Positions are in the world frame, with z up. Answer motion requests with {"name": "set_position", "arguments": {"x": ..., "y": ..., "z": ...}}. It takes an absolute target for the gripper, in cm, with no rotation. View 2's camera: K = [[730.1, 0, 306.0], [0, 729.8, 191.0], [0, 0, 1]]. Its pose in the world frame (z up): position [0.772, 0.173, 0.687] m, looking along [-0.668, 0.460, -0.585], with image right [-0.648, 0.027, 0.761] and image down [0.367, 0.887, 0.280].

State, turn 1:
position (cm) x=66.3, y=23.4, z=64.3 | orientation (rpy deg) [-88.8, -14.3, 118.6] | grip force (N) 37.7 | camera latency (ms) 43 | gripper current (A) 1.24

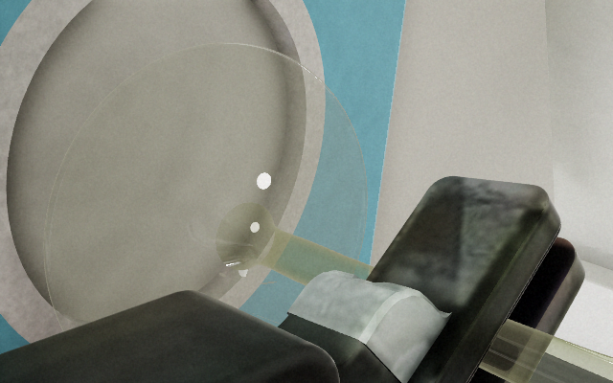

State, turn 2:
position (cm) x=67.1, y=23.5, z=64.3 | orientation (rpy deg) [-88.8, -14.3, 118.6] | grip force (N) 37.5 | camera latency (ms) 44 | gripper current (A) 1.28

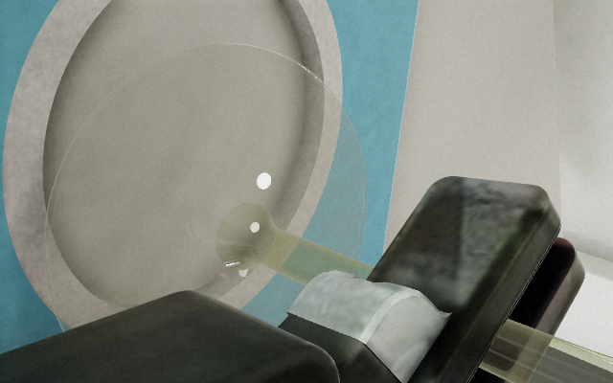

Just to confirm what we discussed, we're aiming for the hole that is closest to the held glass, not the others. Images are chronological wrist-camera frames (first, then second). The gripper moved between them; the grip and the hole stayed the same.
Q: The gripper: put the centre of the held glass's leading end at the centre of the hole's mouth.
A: {"name": "set_position", "arguments": {"x": 66.3, "y": 22.0, "z": 63.1}}
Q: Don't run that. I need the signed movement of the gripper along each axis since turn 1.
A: x=0.8, y=0.1, z=0.0
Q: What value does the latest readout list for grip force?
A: 37.5 N
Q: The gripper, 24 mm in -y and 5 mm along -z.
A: {"name": "set_position", "arguments": {"x": 67.1, "y": 21.1, "z": 63.8}}
